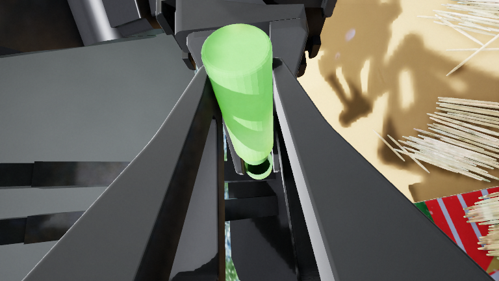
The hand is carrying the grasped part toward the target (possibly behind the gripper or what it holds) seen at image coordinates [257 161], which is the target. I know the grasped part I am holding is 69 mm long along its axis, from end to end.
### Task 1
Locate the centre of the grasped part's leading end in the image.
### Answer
[254, 151]

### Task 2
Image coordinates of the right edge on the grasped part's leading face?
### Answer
[269, 151]

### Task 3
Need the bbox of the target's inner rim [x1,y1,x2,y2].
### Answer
[244, 149, 270, 174]

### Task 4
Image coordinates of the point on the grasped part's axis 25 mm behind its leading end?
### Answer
[250, 127]

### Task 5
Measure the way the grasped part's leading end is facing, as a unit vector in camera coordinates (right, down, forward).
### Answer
[0.09, 0.44, 0.89]

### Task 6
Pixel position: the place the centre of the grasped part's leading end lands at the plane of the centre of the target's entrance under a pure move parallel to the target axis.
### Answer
[256, 158]

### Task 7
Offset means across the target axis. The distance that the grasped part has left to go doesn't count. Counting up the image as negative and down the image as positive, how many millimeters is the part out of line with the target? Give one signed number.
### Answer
-2 mm

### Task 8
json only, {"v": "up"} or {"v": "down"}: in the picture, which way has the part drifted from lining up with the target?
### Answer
{"v": "up"}

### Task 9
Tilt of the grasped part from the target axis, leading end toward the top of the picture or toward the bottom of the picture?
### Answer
Down

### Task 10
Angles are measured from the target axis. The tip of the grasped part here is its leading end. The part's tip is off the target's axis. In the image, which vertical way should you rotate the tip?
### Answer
Up

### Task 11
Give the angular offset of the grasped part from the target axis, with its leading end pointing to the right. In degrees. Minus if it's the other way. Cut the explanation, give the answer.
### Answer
+1

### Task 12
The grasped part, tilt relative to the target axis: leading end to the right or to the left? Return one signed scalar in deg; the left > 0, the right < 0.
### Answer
-1
